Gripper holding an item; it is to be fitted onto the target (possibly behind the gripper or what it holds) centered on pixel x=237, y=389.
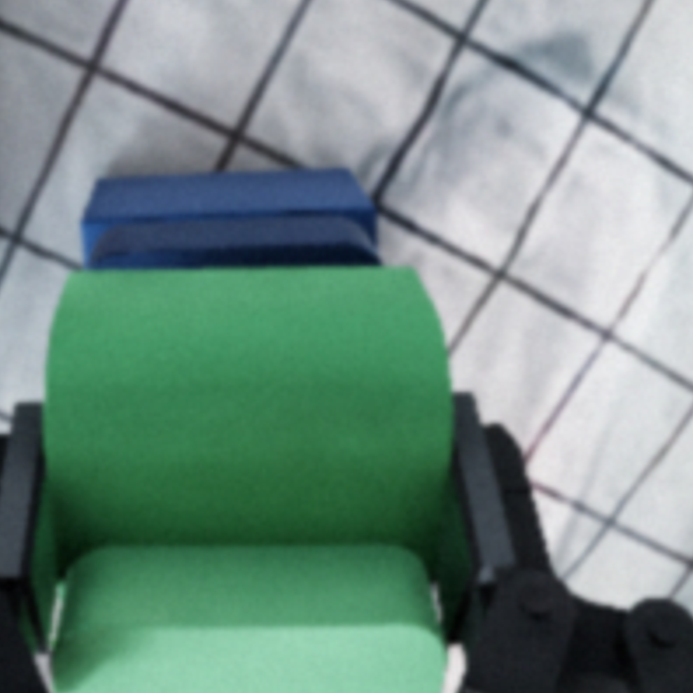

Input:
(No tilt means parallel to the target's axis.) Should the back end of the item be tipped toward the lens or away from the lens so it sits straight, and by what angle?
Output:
Toward the lens, 2°

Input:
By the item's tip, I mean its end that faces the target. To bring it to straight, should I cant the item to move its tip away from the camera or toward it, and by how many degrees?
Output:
Tip away from the camera, 2°
